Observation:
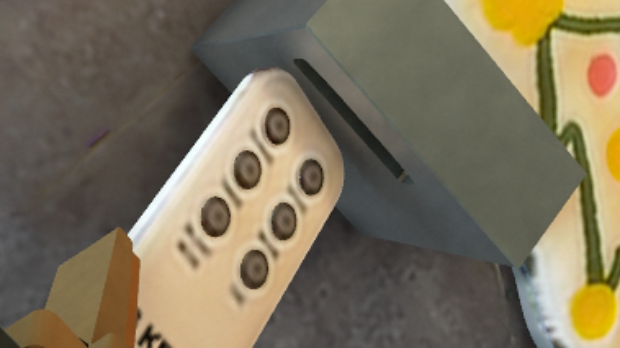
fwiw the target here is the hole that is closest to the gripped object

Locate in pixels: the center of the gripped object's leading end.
[310, 112]
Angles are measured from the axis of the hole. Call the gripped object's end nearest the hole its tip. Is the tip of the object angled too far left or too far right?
Too far left
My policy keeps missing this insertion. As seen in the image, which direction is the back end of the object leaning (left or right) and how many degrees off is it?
Right, 6 degrees
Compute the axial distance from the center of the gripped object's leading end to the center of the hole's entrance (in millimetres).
1.7 mm
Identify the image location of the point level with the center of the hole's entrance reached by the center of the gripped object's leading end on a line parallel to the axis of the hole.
[315, 107]
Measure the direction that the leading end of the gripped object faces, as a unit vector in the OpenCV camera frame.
[0.50, -0.64, 0.58]
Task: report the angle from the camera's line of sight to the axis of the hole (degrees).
69 deg
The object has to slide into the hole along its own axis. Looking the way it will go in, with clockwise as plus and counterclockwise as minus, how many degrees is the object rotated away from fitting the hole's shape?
+13°
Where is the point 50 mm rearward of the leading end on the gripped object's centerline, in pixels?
[195, 286]
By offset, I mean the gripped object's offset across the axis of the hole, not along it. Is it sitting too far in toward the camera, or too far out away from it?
Too far out away from it
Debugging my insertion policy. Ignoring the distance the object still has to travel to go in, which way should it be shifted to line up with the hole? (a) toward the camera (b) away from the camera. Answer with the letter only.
a
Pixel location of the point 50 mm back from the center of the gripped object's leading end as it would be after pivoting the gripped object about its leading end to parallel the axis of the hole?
[162, 282]
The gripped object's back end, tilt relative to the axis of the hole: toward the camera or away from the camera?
Toward
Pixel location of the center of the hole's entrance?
[355, 122]
